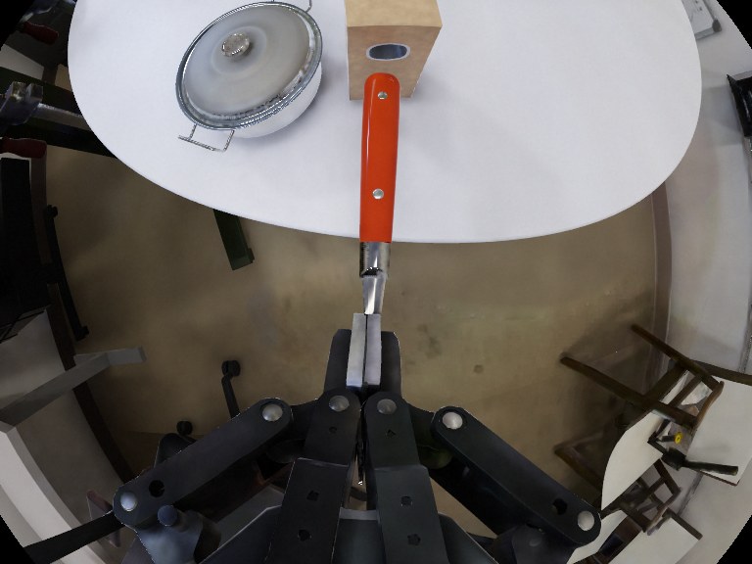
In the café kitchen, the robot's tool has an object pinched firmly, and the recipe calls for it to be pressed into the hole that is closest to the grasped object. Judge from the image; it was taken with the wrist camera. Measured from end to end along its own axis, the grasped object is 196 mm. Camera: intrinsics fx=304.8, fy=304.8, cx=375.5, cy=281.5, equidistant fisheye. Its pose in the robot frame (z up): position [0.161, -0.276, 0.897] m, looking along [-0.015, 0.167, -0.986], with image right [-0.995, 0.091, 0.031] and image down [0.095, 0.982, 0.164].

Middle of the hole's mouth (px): (388,52)
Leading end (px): (382,75)
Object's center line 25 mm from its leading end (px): (381,114)
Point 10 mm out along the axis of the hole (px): (390,67)
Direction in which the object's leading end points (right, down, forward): [0.04, -1.00, 0.01]
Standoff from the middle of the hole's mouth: 1.2 cm
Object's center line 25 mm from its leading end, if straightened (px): (387,118)
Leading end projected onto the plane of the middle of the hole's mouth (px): (380,57)

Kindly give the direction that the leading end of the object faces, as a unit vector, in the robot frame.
[-0.14, -0.97, -0.18]

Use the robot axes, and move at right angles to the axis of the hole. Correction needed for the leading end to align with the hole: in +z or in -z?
+z

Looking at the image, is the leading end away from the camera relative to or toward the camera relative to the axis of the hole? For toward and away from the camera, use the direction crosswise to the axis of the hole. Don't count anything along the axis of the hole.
Away

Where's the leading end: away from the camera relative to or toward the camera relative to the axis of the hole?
Away

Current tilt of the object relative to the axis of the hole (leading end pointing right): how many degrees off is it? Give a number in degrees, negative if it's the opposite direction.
6.5

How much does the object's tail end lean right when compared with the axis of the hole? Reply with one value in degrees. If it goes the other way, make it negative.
-6.5

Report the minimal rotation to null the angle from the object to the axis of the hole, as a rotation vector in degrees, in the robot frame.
[-10, 0, 8]

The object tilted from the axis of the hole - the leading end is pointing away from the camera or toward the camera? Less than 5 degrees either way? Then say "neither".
Away

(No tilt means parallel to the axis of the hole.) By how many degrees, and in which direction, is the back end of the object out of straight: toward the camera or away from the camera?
11.1°, toward the camera

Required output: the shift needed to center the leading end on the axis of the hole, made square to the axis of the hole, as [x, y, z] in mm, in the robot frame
[-3.7, 0.0, 4.7]

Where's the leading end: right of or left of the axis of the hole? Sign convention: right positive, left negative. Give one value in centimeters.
-0.4
